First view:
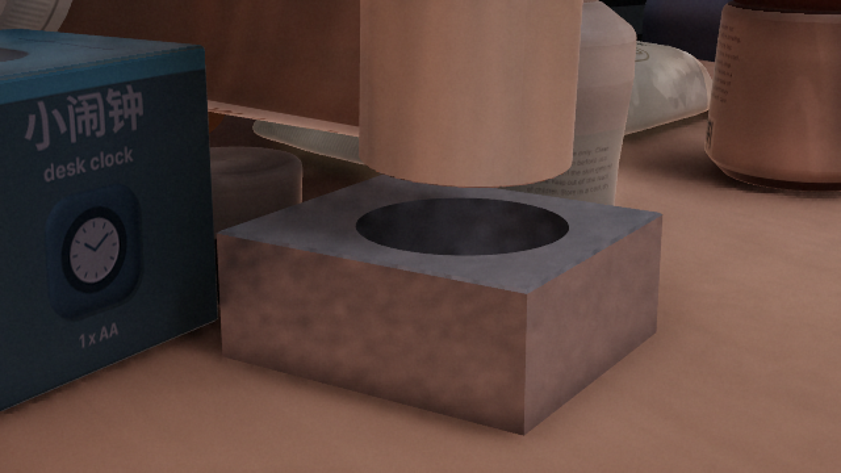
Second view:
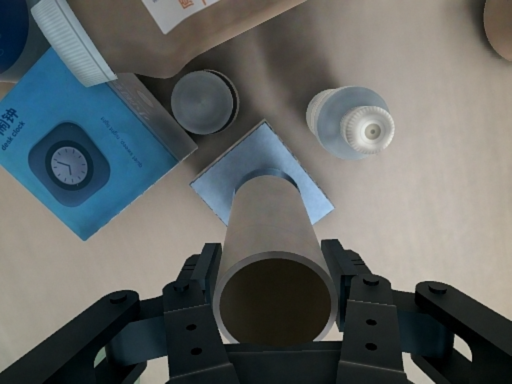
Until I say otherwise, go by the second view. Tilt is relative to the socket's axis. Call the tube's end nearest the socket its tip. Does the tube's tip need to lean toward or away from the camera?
It needs to lean away from the camera.

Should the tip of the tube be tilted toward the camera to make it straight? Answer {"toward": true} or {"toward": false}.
{"toward": false}
